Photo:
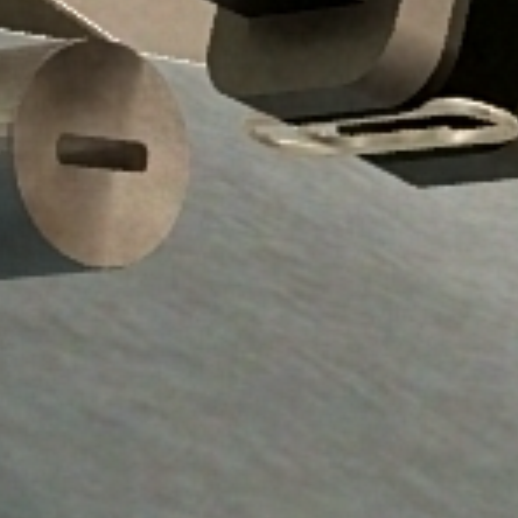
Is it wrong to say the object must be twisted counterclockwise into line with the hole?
No
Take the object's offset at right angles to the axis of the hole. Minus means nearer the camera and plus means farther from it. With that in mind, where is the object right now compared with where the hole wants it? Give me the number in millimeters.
+6 mm
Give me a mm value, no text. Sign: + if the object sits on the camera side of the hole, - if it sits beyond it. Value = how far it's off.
-6
